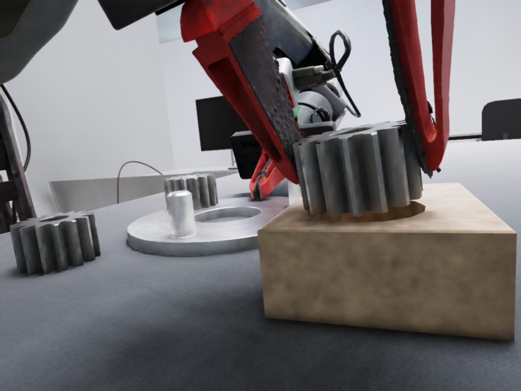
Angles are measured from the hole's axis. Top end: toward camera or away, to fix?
away
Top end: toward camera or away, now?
toward
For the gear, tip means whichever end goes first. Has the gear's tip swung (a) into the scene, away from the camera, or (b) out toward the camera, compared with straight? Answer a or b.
a
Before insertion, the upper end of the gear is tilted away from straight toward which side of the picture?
Left
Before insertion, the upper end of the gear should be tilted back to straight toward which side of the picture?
Right
